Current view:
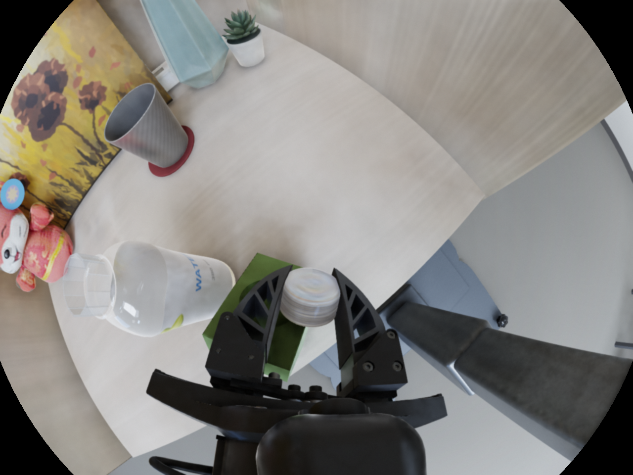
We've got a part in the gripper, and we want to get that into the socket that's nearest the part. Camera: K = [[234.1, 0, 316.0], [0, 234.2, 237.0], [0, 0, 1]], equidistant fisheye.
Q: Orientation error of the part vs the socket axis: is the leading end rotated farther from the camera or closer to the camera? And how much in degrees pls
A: 12.1 deg closer
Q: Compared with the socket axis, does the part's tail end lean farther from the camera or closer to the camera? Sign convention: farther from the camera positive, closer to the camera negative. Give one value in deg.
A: +12.1
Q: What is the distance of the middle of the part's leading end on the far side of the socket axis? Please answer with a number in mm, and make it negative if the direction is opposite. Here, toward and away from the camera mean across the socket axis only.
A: -6.9
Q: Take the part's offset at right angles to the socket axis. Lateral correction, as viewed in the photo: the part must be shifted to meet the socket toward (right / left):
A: Left
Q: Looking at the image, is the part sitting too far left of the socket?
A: No
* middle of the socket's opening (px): [268, 301]
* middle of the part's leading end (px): [308, 306]
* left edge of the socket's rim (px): [239, 296]
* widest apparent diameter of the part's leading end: 59 px
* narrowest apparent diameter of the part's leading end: 39 px
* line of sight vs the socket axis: 36.3 deg
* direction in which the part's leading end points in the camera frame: [-0.17, 0.90, 0.41]
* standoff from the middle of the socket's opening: 10.9 mm
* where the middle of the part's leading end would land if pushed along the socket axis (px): [305, 314]
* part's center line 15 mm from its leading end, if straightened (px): [311, 293]
